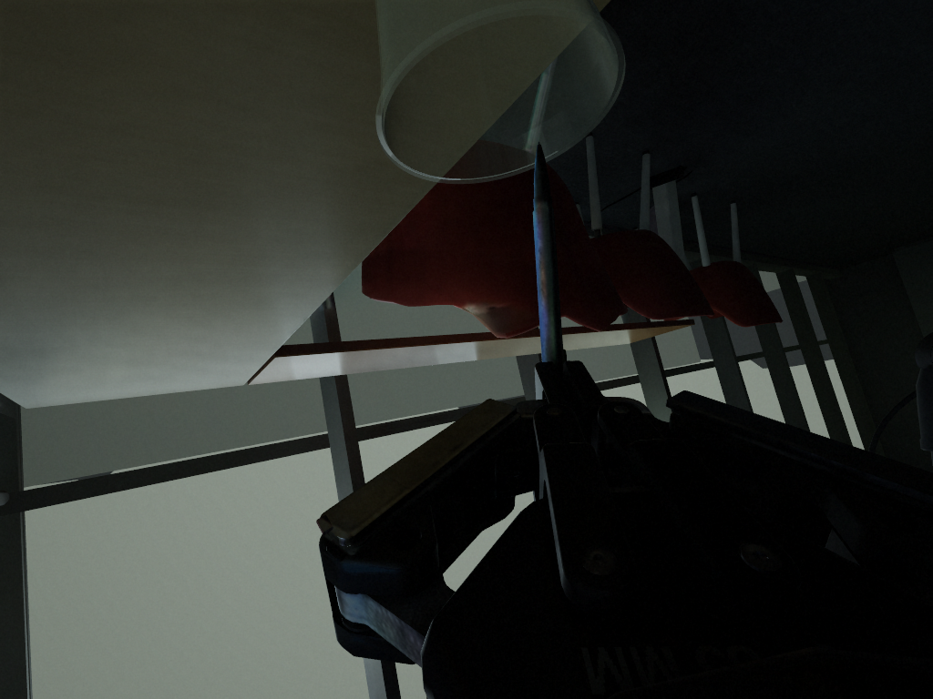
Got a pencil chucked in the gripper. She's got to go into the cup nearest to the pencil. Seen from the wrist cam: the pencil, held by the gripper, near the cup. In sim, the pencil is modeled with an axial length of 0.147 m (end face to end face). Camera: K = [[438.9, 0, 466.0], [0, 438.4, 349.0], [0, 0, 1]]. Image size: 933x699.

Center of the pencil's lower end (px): (538, 142)
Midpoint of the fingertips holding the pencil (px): (556, 384)
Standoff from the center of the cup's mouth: 2.4 mm
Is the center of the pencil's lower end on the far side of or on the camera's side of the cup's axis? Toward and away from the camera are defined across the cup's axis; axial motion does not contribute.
Far side
